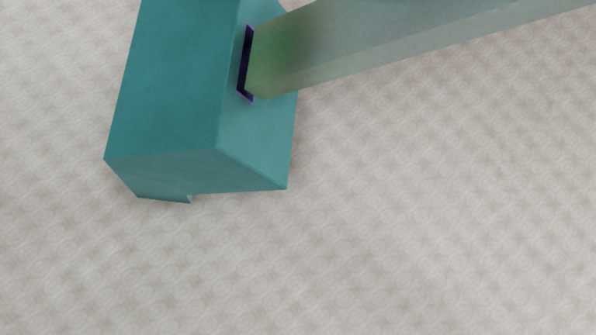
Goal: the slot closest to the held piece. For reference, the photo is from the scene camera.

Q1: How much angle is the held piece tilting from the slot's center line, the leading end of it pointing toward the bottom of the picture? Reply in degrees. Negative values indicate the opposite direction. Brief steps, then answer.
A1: Leading end at (258, 63)
50 mm back along its center line: (412, 8)
If it were straight, that would be at (425, 29)
The difference has a component of 23.1 px toward the top of the picture
At about 4.23 px/mm, that's 23.1 / 4.23 = 5.5 mm
Its back end leans asin(5.5 / 50) = 6° that way, so its leading end points toward the bottom of the picture
So: +6
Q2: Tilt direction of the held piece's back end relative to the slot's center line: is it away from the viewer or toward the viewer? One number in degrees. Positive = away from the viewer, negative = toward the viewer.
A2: -8
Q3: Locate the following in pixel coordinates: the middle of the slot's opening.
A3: (249, 63)
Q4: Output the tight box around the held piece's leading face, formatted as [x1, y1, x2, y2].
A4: [244, 26, 271, 100]
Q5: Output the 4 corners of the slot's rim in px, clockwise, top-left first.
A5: (246, 23), (261, 38), (252, 102), (236, 89)
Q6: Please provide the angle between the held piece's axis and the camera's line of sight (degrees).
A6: 51°
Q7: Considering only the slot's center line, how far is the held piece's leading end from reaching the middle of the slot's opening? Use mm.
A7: 2.5 mm
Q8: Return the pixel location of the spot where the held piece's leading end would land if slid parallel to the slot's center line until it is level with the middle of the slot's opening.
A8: (251, 64)
